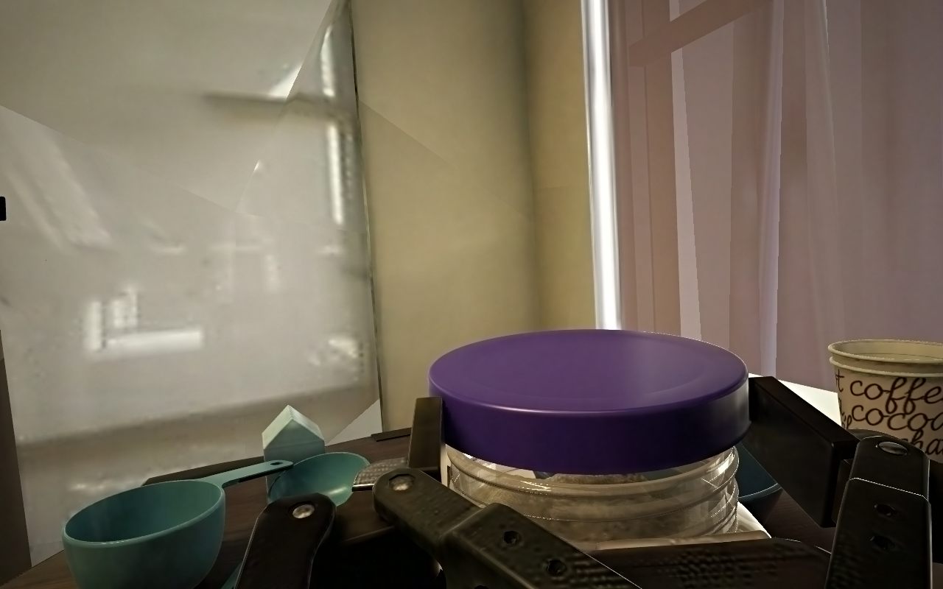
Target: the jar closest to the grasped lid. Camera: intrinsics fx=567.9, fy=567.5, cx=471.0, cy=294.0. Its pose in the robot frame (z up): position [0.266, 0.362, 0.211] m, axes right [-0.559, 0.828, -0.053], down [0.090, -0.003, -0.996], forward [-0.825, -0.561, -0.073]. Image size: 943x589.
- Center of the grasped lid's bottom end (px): (581, 405)
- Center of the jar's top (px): (585, 428)
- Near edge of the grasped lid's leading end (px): (583, 474)
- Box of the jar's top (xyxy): [449, 394, 734, 485]
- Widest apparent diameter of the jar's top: 284 px
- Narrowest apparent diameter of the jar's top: 91 px
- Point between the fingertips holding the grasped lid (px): (582, 397)
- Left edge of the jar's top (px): (451, 428)
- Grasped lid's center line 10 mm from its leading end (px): (580, 374)
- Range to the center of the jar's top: 18.6 cm
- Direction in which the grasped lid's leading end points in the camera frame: [0.06, 0.99, 0.14]
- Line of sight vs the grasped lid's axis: 71°
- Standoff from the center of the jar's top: 7.8 mm
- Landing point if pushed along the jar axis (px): (582, 430)
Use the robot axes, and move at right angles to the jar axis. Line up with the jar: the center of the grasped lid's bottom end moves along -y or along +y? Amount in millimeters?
0.5 mm +y
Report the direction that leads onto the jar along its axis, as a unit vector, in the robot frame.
[0.00, 0.00, -1.00]
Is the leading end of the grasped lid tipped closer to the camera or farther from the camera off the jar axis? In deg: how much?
4° farther
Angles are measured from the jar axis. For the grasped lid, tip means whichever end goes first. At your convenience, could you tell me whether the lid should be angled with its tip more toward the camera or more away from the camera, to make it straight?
Toward
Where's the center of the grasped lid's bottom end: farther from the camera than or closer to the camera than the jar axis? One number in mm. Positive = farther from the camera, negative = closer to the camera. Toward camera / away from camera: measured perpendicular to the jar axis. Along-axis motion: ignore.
-1.3
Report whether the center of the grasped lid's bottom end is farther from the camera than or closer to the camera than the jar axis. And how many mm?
1.3 mm closer
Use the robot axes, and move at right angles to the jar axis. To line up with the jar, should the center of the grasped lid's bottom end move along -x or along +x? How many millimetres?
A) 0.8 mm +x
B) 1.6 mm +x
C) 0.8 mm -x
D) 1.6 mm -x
D
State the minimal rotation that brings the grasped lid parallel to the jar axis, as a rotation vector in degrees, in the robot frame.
[2, -3, 0]
